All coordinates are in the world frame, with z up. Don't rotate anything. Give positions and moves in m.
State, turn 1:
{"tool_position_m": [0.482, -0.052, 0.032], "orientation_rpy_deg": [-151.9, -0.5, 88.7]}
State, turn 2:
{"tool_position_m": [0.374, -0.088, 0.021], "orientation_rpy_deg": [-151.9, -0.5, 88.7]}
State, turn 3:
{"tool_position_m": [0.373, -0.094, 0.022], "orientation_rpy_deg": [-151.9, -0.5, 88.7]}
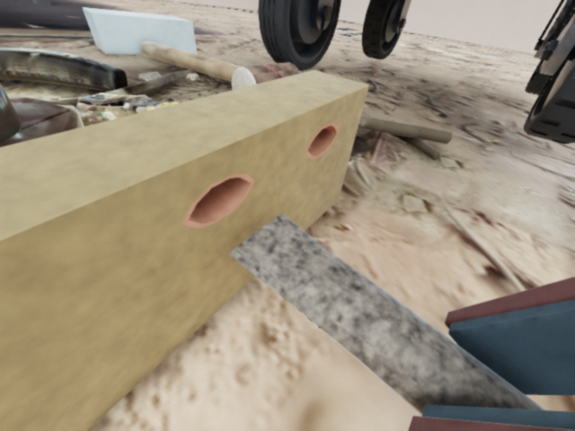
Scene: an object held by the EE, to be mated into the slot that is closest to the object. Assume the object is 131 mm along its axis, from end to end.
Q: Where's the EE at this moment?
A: [0.373, -0.094, 0.022]
